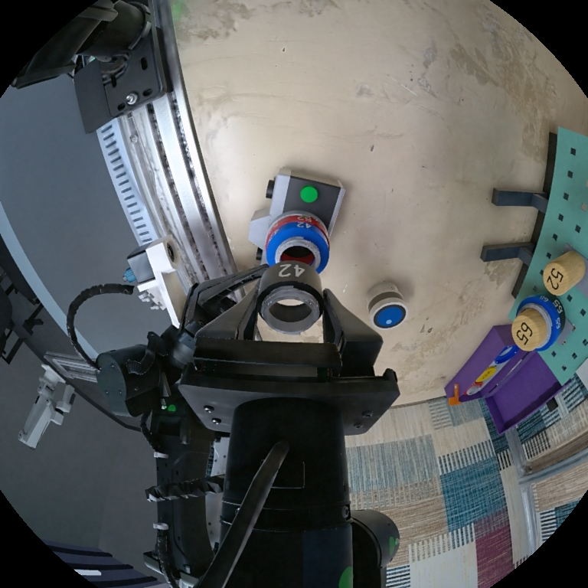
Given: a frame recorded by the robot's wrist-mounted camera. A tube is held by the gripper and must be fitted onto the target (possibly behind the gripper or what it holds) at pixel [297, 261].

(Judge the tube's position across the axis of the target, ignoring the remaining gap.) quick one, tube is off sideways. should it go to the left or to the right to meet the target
to the right

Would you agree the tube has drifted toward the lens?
No

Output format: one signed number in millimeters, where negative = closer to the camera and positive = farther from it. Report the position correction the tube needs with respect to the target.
-3
